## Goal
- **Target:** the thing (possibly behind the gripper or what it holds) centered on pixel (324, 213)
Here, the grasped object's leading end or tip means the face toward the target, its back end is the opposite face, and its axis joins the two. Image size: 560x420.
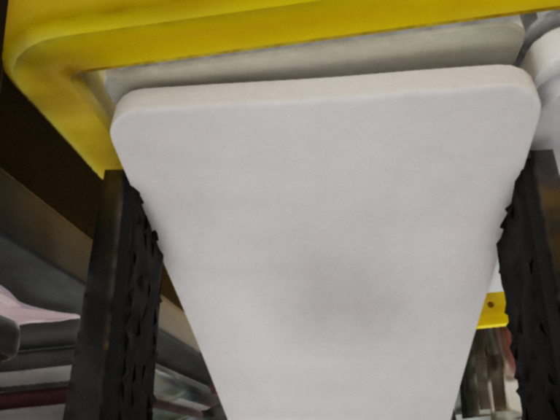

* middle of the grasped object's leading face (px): (331, 317)
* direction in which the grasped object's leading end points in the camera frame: [0.02, -0.76, 0.65]
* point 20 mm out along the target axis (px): (332, 282)
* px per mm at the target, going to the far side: 1.3
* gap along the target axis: 28.7 mm
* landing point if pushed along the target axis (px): (320, 217)
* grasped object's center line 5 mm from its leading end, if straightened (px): (333, 335)

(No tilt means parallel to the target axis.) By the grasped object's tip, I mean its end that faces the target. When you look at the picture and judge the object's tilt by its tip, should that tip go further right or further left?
The tip should go further left.

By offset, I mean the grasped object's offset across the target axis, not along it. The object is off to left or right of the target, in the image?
Left

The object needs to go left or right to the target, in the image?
Right

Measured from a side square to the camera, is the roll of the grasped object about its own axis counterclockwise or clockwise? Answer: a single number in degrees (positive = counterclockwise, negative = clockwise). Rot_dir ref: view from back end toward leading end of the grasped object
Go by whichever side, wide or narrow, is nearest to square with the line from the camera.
1

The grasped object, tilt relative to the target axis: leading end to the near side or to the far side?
far side

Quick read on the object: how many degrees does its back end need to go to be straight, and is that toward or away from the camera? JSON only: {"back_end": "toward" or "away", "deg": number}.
{"back_end": "away", "deg": 19}

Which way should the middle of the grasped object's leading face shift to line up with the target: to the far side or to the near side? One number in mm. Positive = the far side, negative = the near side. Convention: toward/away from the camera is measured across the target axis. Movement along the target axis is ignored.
-3.1

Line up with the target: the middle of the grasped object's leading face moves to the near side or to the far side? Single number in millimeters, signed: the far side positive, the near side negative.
-3.1

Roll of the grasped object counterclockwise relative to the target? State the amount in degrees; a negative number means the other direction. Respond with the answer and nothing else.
-1

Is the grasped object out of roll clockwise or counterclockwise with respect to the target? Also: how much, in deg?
1° clockwise
